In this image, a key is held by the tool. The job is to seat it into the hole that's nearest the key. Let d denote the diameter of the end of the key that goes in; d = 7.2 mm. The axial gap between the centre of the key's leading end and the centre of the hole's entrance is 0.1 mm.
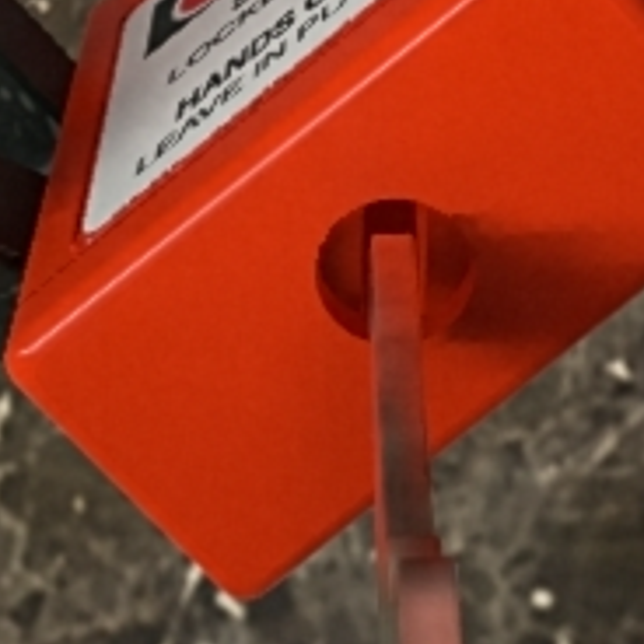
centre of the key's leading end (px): (390, 267)
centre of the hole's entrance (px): (394, 272)
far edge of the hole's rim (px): (398, 346)
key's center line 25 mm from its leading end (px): (407, 588)
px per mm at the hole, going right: 19.1
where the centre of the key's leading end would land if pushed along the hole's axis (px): (390, 266)
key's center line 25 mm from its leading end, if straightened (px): (404, 569)
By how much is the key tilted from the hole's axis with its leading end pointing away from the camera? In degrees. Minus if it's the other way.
-2
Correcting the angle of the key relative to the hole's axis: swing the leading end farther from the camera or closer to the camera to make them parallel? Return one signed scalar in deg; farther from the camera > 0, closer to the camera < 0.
2
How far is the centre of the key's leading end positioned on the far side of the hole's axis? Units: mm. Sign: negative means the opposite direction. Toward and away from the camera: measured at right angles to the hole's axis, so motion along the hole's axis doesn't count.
-0.3
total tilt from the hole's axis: 2°
